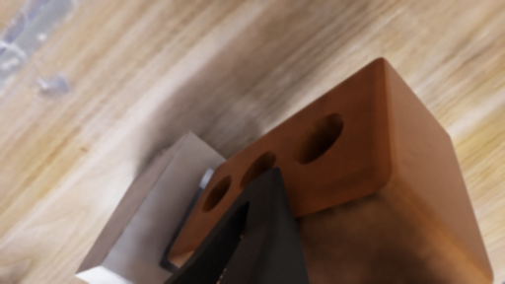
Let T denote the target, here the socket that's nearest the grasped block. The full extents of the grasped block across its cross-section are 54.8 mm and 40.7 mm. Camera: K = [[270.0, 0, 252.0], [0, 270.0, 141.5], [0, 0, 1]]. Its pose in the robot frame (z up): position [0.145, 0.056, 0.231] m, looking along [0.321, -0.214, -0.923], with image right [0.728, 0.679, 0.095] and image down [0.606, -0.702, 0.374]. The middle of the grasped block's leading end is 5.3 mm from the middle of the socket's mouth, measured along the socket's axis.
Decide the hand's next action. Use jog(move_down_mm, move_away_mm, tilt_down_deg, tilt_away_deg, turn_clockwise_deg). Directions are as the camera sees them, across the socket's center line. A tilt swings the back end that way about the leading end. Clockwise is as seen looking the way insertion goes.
jog(0.0, 0.1, 1, 1, -2)
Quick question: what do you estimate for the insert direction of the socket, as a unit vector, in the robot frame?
[-0.01, -0.85, -0.52]
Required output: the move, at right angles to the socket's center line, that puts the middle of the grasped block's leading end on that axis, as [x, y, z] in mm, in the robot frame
[0.0, 0.0, -0.1]
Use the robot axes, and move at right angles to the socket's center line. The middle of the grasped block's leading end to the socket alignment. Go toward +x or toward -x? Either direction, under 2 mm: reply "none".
none
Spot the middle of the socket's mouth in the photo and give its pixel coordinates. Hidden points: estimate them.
[218, 230]
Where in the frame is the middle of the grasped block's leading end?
[224, 229]
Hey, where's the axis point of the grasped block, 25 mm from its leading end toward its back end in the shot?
[254, 217]
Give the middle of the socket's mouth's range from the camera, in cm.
14.9 cm
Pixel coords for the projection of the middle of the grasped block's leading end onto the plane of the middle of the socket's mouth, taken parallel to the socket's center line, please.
[218, 231]
